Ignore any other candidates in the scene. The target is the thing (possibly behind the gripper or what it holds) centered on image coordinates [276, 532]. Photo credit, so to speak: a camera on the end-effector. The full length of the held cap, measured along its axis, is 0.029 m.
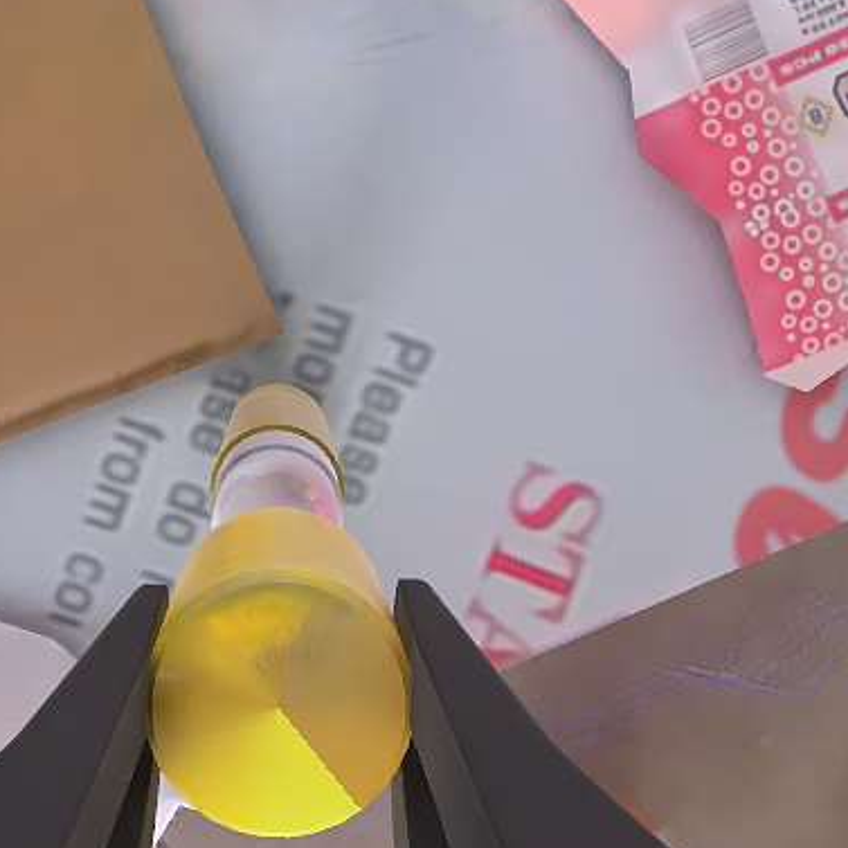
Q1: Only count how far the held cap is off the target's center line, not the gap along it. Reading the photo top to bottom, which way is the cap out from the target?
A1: Toward the bottom
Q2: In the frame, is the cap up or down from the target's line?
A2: It's down from the line in the frame.
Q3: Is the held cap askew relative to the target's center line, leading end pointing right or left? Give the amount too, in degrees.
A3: 0 degrees
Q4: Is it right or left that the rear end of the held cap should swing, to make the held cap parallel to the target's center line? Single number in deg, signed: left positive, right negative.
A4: 0
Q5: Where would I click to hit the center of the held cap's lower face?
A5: x=278, y=611
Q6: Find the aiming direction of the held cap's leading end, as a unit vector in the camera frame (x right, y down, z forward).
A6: [0.00, -0.03, 1.00]
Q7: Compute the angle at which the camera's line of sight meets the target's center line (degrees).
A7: 15
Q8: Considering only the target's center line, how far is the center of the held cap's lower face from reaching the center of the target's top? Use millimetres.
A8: Unclear from nearly end-on: about 22 to 39 mm. A look from the side would help.
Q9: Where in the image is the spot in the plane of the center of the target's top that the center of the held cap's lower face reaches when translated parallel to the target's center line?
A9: x=278, y=541
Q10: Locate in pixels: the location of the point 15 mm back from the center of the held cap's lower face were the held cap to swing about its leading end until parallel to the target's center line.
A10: x=277, y=657
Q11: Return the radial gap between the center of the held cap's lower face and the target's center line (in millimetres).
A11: 1.5
